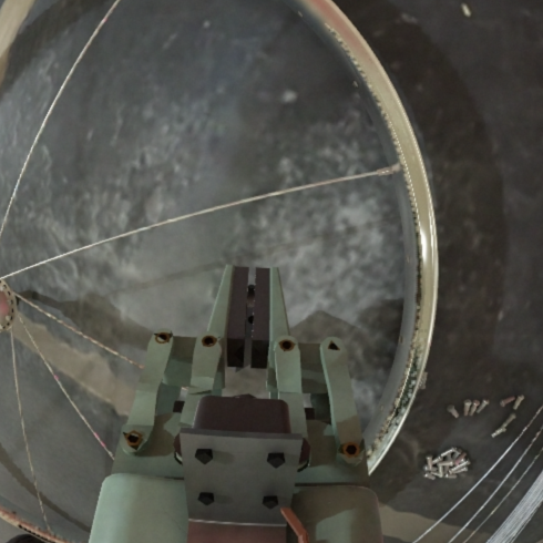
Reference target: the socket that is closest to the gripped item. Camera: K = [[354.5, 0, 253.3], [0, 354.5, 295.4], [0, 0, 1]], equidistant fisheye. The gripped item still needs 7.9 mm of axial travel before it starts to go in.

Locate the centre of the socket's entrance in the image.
[253, 319]

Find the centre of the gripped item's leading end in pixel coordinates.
[250, 304]

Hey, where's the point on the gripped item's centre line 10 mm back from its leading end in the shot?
[251, 291]

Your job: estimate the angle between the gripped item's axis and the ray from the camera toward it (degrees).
48

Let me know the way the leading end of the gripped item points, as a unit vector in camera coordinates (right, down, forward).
[-0.05, 0.76, 0.65]

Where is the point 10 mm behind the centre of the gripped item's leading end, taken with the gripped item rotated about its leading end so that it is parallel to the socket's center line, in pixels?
[251, 291]

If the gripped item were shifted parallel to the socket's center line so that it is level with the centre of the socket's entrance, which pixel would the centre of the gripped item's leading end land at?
[249, 314]

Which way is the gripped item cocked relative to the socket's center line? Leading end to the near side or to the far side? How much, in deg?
0°

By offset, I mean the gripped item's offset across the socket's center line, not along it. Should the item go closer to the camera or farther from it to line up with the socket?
Closer

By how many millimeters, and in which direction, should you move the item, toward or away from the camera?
4.1 mm toward the camera
